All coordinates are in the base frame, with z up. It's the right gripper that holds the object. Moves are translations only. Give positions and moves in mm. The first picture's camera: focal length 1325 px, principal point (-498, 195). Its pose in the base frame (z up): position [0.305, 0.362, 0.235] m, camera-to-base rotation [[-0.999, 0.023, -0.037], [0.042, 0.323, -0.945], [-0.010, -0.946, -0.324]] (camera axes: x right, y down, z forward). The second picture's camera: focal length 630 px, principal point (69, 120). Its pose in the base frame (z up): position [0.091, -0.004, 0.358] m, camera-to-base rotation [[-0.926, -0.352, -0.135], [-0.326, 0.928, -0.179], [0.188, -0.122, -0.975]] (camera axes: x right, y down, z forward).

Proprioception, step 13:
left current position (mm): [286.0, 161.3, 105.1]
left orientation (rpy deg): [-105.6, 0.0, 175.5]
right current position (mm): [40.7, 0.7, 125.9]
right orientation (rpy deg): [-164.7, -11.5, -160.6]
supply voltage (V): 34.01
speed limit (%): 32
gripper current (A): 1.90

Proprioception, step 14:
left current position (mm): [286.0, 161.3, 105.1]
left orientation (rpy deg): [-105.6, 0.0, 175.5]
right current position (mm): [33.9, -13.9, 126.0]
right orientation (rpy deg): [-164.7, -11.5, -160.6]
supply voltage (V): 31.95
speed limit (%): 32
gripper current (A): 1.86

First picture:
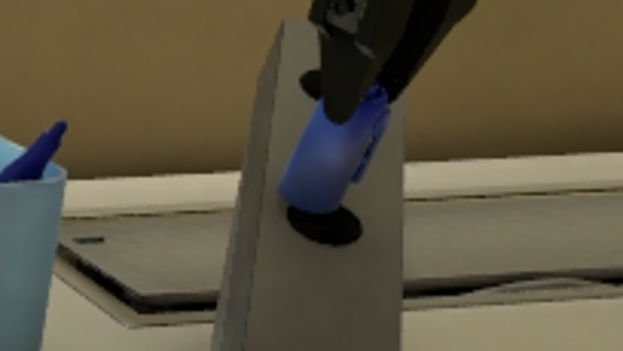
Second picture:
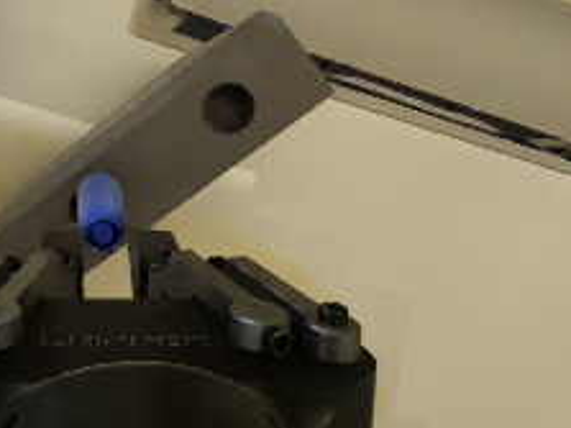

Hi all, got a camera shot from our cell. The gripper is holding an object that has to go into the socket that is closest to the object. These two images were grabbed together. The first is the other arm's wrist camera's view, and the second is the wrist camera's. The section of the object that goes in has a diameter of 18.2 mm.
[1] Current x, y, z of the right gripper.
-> [33.9, -13.9, 126.0]

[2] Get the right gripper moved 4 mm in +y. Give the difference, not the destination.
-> [0.0, 4.0, 0.0]
